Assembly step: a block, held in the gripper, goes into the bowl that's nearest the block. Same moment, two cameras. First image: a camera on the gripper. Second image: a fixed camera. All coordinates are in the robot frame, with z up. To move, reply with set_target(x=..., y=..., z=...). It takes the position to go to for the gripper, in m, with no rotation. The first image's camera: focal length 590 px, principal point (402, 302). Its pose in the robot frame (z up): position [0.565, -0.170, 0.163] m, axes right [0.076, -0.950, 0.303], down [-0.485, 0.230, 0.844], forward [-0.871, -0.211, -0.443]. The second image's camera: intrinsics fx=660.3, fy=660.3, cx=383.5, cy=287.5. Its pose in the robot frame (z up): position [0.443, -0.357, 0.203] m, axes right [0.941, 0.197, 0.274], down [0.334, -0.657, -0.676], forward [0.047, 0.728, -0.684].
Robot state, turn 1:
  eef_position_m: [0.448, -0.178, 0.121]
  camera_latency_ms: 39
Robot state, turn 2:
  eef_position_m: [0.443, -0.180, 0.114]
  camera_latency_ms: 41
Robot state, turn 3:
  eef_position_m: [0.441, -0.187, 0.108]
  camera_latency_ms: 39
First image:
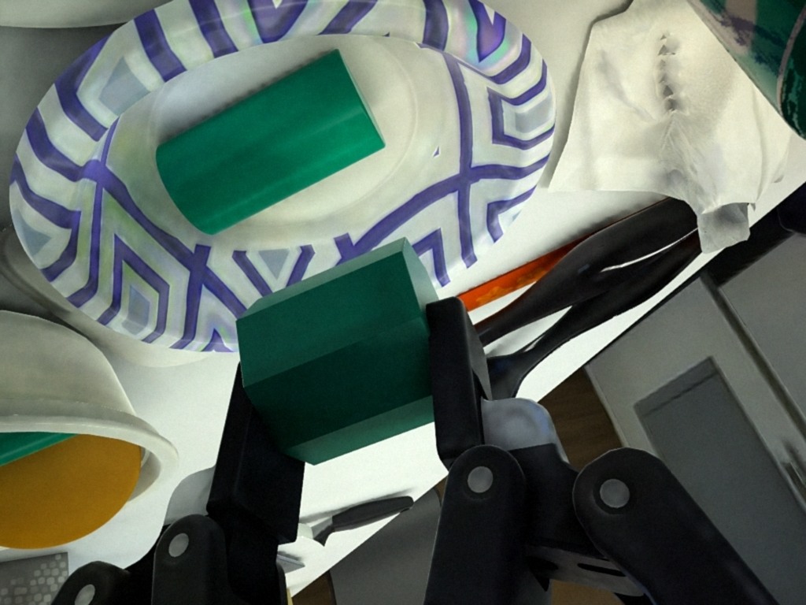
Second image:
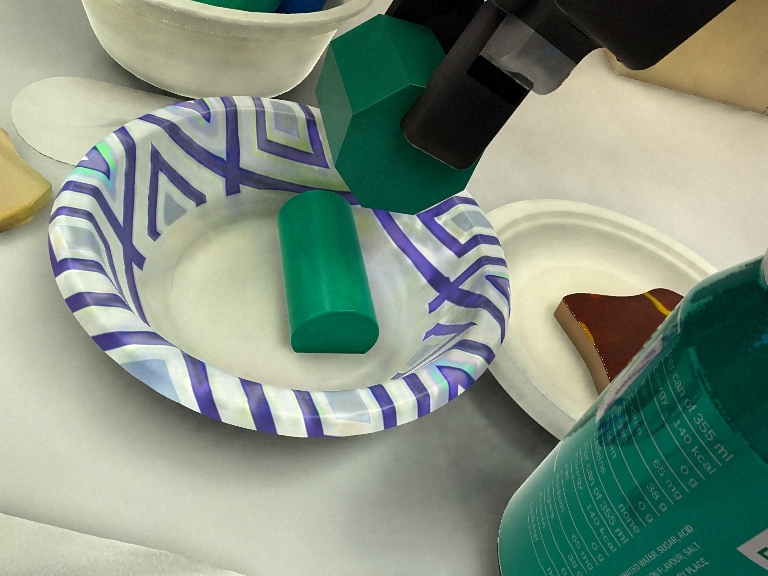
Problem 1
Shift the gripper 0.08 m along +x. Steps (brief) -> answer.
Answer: Now at [0.441, -0.187, 0.108]
Move by [0.080, 0.000, 0.000]
x: 0.441 + 0.080 = 0.521
y: -0.187 + 0.000 = -0.187
z: 0.108 + 0.000 = 0.108
So: set_target(x=0.521, y=-0.187, z=0.108)

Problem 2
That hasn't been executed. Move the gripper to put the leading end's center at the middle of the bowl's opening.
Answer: set_target(x=0.425, y=-0.188, z=0.077)

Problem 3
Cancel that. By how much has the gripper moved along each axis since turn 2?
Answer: [-0.002, -0.007, -0.006]
